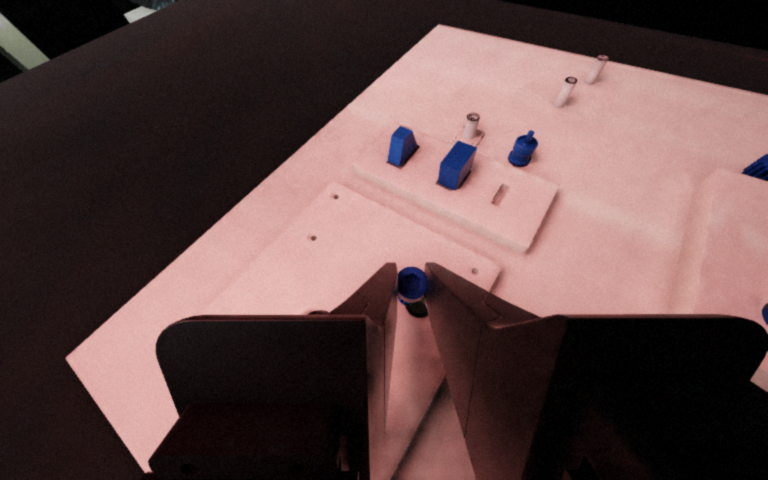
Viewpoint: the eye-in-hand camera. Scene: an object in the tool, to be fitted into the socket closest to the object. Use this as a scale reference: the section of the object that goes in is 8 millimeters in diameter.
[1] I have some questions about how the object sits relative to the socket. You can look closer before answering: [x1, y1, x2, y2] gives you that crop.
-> [370, 240, 470, 340]
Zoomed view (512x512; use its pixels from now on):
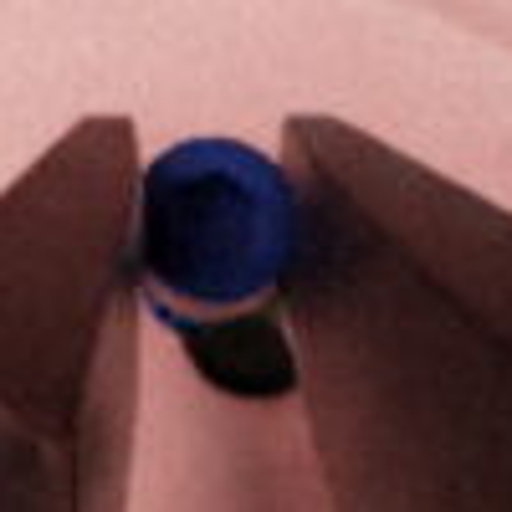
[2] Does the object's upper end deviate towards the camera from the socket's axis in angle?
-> yes
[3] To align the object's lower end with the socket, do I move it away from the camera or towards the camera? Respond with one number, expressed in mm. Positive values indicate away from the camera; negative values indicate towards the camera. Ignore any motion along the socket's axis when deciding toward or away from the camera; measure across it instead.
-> -2.4
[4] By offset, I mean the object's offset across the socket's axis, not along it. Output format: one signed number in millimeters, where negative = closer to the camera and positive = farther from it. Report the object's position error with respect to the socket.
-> 2.4
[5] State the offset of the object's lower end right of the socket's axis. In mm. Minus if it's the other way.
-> -6.0
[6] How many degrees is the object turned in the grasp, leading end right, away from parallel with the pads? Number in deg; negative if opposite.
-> 0
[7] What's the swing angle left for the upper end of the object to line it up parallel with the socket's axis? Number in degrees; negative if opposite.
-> 5
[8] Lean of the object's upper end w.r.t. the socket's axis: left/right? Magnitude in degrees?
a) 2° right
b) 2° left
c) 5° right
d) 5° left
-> c
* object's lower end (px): [186, 289]
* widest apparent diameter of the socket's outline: 98 px
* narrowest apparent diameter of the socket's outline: 92 px
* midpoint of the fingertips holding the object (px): [190, 180]
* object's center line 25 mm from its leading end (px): [212, 225]
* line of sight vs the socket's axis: 17°
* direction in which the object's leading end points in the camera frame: [0.00, 0.38, 0.92]
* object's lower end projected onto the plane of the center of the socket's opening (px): [186, 297]
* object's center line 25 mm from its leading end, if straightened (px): [184, 184]
